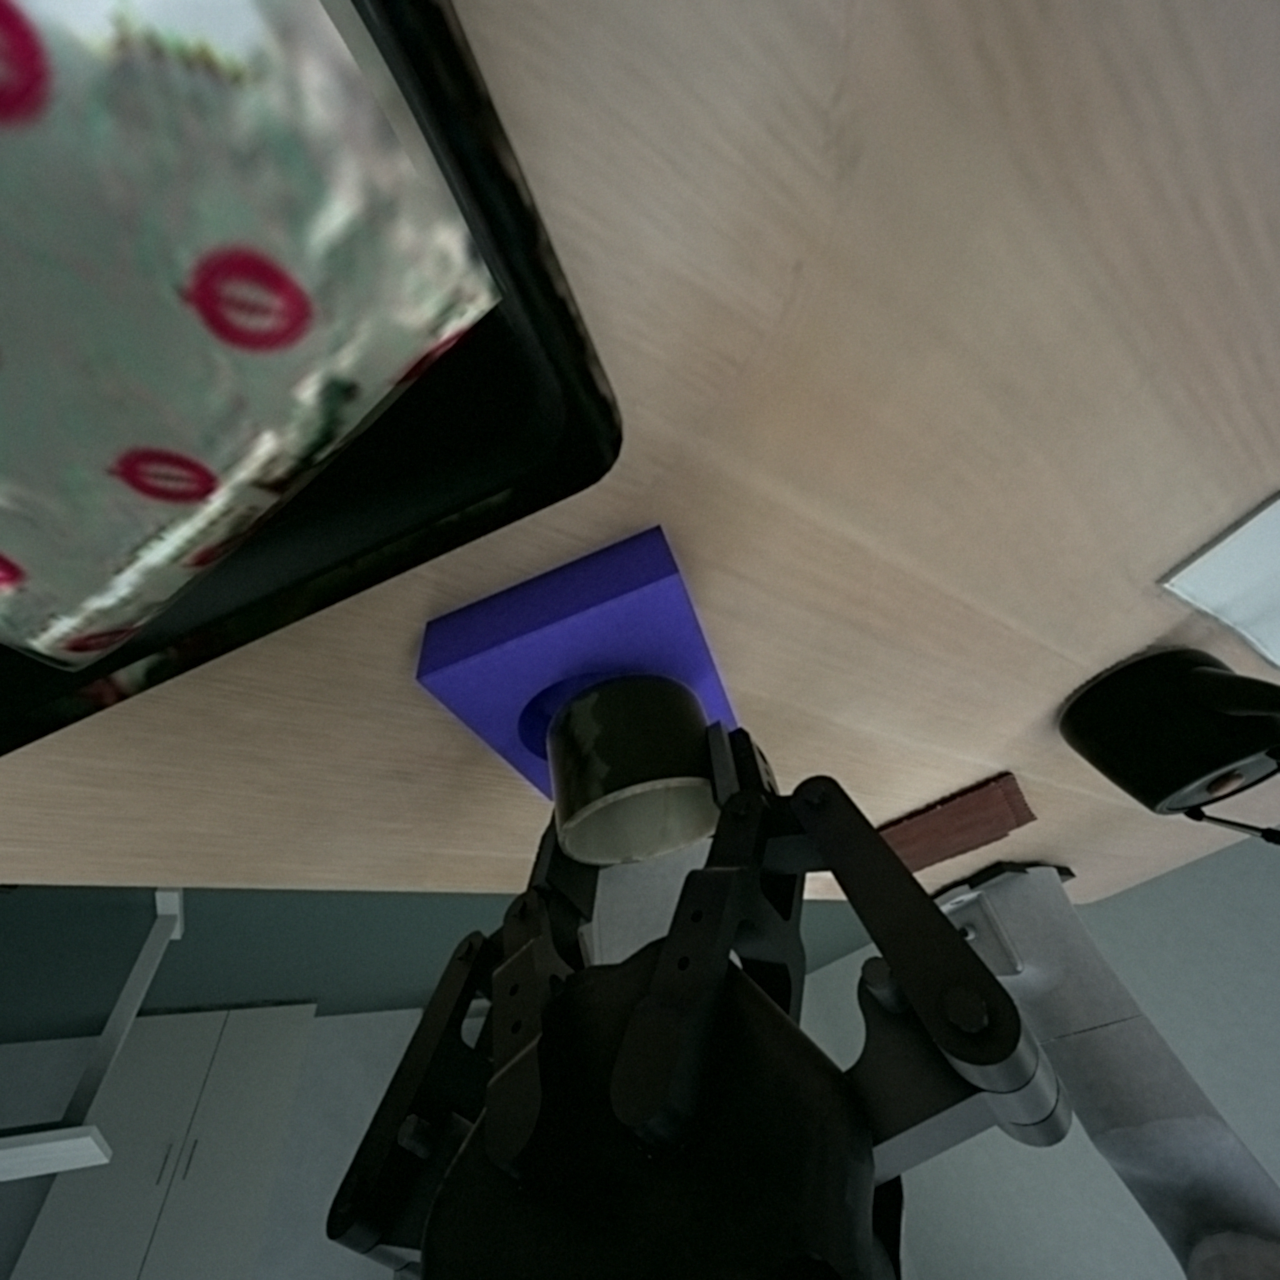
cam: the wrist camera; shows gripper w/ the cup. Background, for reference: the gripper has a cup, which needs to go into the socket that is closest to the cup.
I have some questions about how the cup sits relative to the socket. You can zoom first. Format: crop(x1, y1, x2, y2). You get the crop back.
crop(420, 510, 770, 860)
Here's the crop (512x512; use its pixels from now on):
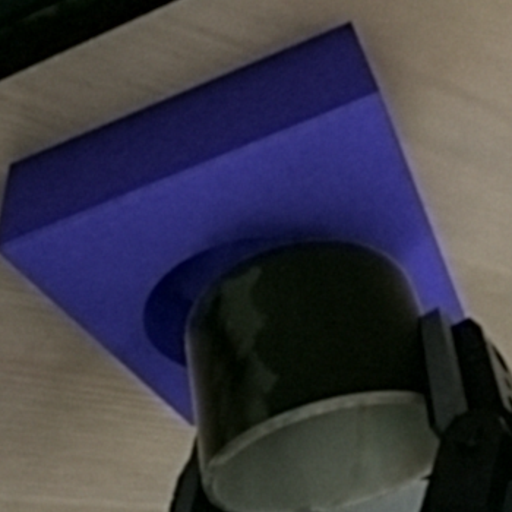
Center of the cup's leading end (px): (297, 300)
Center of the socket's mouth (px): (255, 312)
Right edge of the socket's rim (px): (363, 292)
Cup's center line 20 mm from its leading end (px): (313, 368)
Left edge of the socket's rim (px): (145, 332)
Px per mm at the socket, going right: 3.6
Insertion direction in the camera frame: [-0.18, -0.68, 0.71]
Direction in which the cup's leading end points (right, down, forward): [-0.21, -0.71, 0.67]
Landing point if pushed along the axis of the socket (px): (291, 271)
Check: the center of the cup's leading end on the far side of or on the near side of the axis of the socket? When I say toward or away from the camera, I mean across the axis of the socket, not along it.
Near side
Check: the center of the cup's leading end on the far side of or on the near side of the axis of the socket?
Near side
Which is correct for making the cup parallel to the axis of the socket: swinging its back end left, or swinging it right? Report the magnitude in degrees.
Left, 2 deg
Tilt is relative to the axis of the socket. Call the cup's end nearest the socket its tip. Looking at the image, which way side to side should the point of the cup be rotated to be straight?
Right
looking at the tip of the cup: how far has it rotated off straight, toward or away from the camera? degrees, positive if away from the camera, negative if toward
-3°
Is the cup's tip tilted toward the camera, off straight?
Yes.
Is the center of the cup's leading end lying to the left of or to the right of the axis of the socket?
Right
